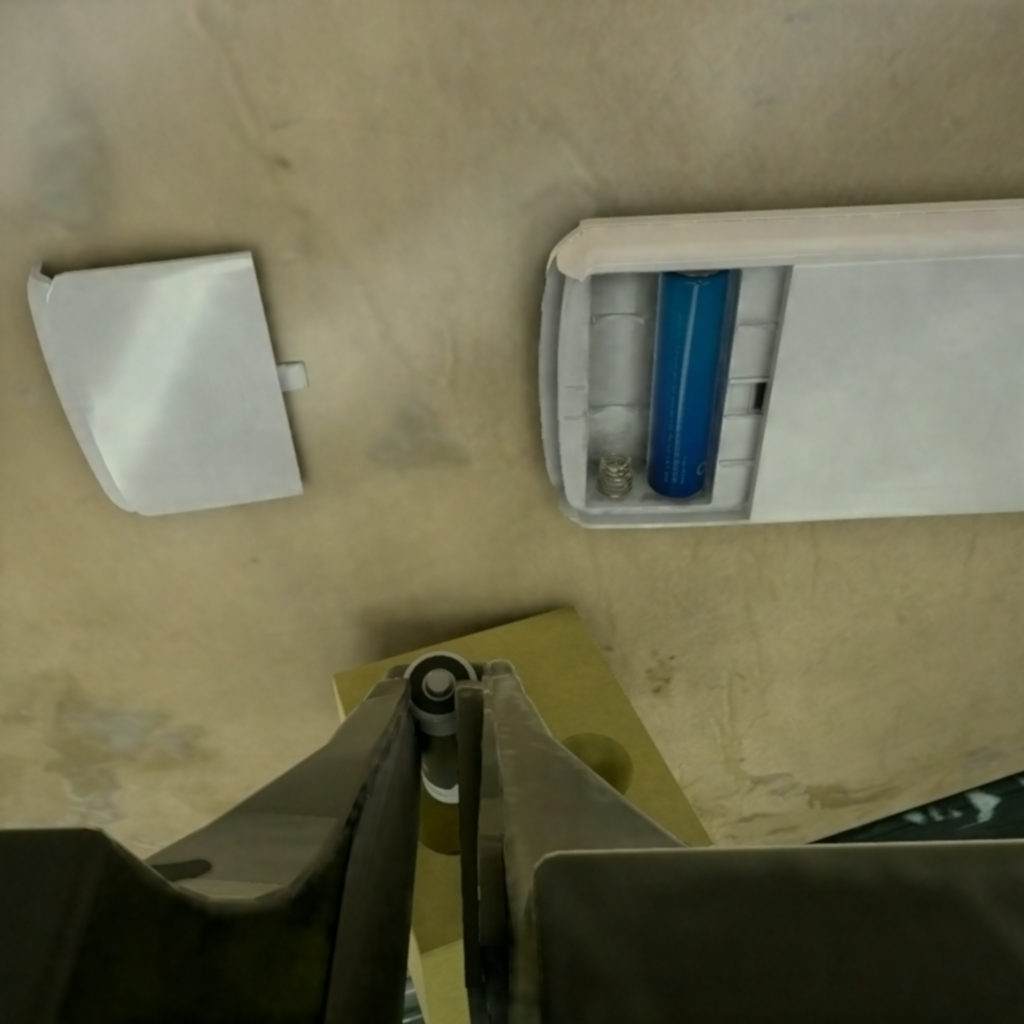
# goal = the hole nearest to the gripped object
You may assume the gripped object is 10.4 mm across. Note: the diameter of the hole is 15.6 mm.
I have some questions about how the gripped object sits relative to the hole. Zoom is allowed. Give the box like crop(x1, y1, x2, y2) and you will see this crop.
crop(280, 540, 610, 870)
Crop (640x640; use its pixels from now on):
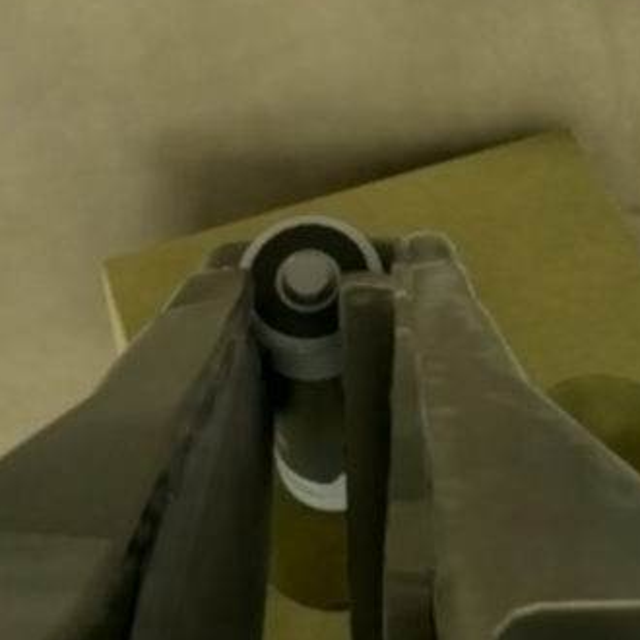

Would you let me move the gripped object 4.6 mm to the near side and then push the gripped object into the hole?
Not yet. Tilt the gripped object's tail end 17° to the far side, pivoting on its leading end. Then make that move, and push it straight in.

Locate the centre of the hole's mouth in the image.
(339, 531)

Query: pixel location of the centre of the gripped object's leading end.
(335, 453)

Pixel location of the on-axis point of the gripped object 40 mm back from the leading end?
(310, 292)

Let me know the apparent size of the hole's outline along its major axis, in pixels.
174 px

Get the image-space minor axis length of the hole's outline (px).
153 px

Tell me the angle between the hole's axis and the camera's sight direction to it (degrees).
32°

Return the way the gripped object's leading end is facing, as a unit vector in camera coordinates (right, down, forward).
[-0.01, 0.52, 0.85]

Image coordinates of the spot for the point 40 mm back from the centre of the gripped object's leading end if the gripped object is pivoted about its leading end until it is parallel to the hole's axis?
(314, 152)

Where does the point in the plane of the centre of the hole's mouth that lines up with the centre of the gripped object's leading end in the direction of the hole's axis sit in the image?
(338, 486)

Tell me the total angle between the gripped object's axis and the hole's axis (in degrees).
17°
